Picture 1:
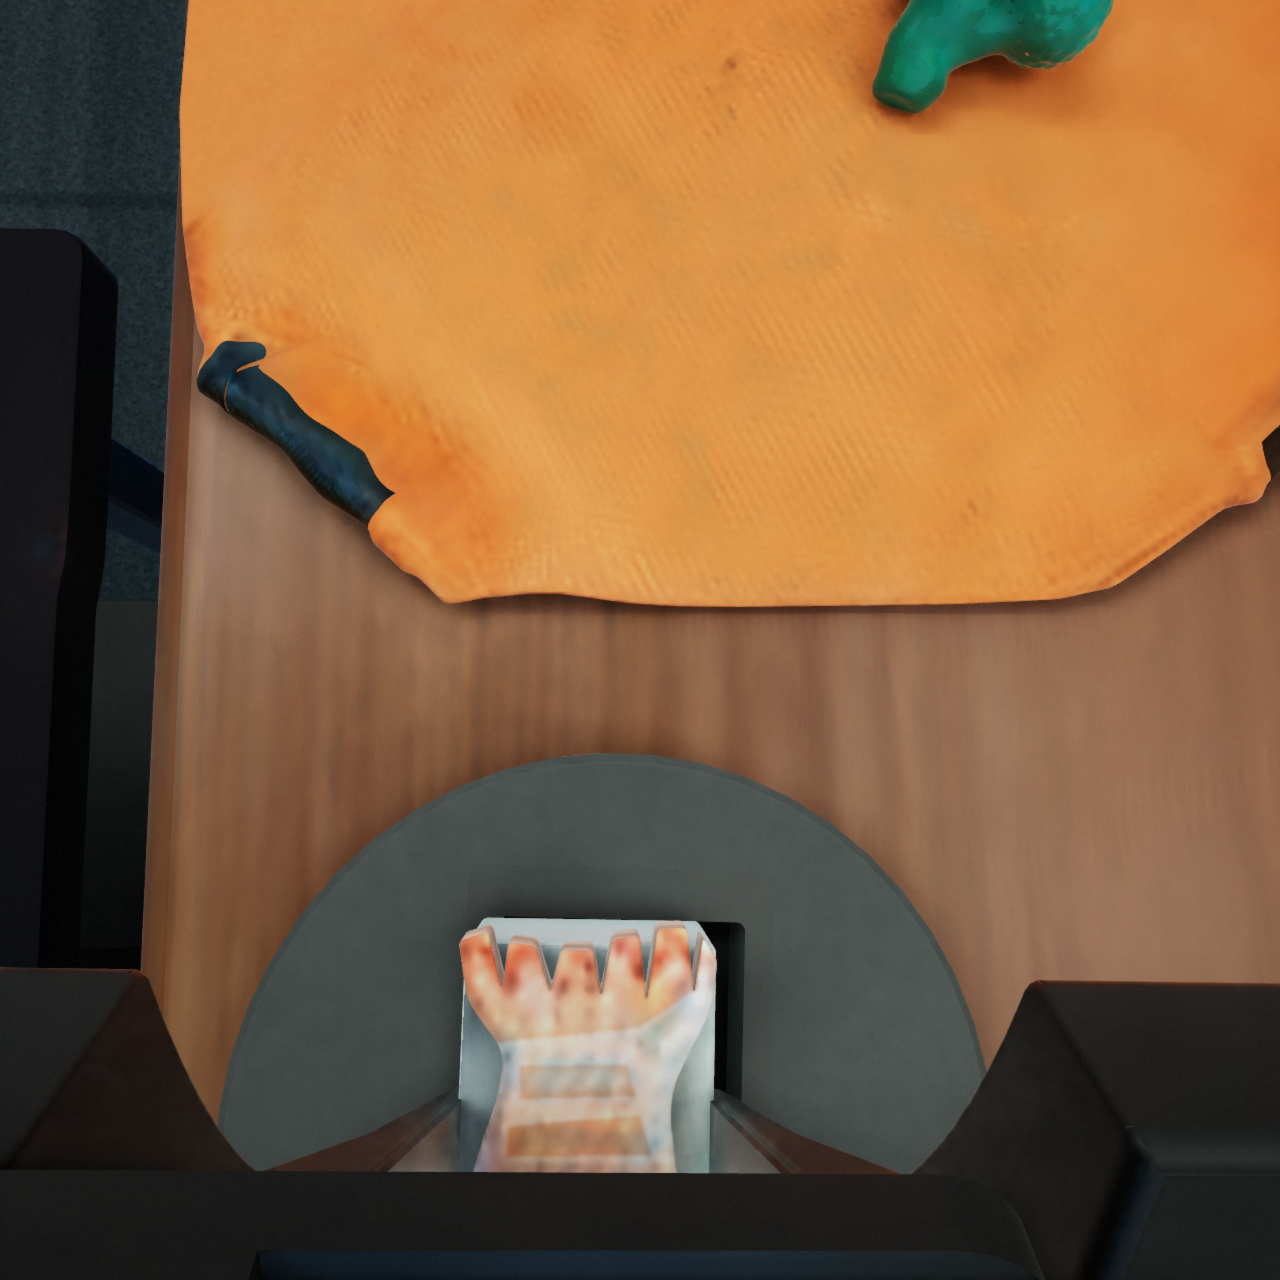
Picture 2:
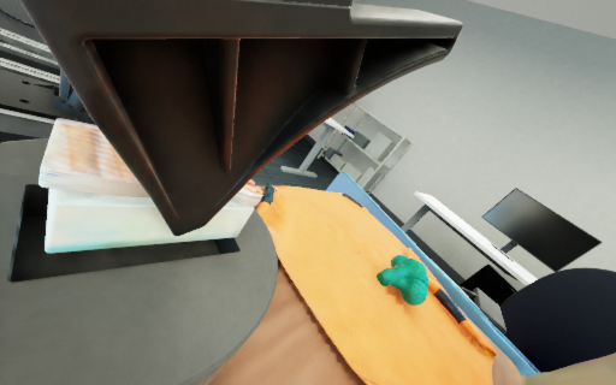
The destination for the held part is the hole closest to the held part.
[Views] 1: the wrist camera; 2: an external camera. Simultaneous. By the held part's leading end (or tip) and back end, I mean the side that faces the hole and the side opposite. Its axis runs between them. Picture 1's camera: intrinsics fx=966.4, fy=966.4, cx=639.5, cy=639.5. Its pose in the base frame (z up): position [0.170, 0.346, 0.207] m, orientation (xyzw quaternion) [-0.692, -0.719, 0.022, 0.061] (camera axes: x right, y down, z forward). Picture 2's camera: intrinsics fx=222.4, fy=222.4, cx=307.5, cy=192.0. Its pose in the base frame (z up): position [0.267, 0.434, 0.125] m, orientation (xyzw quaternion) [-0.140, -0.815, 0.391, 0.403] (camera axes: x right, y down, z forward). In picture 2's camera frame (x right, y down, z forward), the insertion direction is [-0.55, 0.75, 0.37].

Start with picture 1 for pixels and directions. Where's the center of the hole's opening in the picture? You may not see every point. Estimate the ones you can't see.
(613, 1146)
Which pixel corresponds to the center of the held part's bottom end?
(585, 1129)
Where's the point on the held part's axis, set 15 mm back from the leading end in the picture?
(584, 1168)
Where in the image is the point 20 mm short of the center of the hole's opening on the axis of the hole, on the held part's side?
(617, 1202)
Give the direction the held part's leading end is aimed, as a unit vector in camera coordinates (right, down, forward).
[-0.05, 0.11, 0.99]
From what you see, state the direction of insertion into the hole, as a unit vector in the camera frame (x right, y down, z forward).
[-0.06, 0.12, 0.99]
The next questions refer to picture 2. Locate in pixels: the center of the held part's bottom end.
(158, 214)
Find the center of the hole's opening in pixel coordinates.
(151, 223)
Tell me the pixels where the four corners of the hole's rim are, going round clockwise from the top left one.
(25, 183), (214, 197), (241, 251), (6, 283)
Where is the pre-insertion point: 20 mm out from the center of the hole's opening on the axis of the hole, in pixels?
(165, 189)
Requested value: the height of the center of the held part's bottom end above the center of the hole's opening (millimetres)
1.2 mm
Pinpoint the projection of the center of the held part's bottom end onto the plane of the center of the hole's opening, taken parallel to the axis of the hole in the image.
(157, 215)
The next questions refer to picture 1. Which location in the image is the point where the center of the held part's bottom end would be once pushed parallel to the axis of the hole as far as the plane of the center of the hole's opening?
(585, 1126)
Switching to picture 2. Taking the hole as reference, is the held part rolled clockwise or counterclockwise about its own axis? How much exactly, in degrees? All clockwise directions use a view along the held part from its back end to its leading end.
Counterclockwise, 1°
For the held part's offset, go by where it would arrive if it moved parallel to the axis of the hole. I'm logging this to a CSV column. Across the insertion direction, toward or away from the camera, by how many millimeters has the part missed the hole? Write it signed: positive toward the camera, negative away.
-5.6
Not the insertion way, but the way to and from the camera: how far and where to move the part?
5.6 mm closer to the camera
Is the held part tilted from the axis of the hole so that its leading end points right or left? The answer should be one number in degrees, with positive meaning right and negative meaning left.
0
